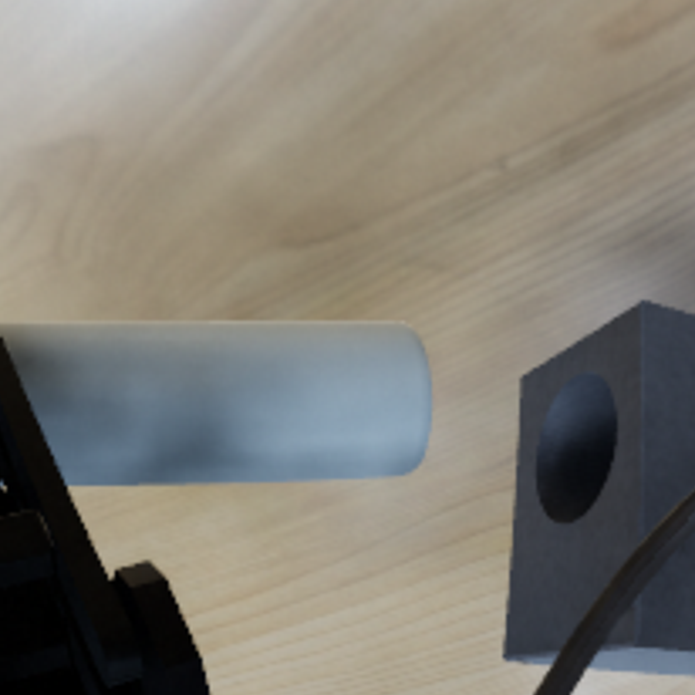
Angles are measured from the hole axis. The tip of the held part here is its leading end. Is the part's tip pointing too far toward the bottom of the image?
No
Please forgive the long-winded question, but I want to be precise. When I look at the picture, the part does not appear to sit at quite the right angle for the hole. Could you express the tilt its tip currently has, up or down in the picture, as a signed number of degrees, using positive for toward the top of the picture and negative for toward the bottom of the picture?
+13°
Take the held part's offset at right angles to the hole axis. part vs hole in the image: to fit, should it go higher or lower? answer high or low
low
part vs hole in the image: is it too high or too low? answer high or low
high
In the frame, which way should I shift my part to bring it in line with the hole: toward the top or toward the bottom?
bottom
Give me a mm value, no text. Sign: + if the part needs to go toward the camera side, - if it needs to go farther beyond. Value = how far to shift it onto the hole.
-3.4
